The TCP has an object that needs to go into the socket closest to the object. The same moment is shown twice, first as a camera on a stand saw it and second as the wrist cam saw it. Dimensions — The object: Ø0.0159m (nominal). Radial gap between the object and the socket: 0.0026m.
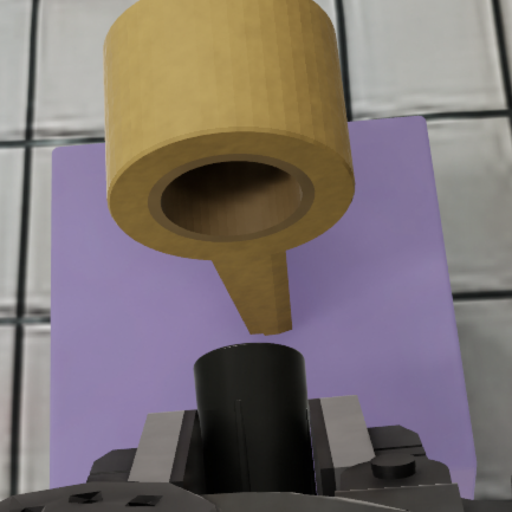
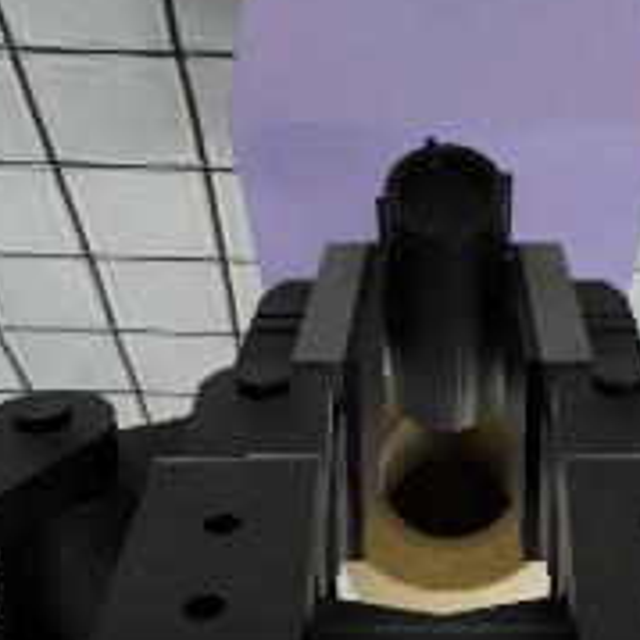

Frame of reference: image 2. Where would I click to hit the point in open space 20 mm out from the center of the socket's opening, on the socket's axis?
(450, 416)
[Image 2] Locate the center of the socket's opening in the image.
(449, 469)
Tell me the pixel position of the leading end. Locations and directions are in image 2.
(446, 379)
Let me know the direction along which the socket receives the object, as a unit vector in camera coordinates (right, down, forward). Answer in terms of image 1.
[-0.03, -0.80, 0.59]
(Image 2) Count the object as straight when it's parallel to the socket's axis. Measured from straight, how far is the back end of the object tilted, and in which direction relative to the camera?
5°, away from the camera
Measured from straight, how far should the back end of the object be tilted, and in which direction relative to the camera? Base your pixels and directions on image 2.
5°, toward the camera
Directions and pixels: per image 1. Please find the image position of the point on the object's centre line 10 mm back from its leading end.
(254, 430)
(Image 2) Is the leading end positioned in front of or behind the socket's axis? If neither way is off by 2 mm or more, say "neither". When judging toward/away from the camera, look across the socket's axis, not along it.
Behind
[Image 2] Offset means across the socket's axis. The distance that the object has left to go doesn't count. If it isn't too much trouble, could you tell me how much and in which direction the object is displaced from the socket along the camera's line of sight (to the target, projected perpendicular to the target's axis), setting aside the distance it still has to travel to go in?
3 mm away from the camera
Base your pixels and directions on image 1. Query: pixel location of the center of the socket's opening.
(231, 199)
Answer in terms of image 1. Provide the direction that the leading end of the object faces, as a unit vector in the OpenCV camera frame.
[-0.05, -0.85, 0.52]
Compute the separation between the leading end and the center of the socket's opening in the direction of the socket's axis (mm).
25
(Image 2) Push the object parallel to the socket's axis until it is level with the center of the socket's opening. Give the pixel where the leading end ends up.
(445, 451)
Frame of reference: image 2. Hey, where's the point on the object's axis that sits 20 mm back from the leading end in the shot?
(445, 298)
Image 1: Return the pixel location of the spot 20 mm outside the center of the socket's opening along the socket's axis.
(240, 319)
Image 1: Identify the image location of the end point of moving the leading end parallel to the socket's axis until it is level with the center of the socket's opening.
(236, 209)
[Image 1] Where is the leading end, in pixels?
(248, 363)
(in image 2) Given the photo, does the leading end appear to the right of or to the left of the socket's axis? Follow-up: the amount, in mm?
1 mm left
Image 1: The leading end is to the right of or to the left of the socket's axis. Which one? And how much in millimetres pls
1 mm right
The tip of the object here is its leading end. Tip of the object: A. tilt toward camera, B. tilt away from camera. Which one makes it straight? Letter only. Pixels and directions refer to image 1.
B
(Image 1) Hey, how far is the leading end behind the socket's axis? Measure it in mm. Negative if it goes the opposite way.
+3
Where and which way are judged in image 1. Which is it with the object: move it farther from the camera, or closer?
Move it closer to the camera, 3 mm.
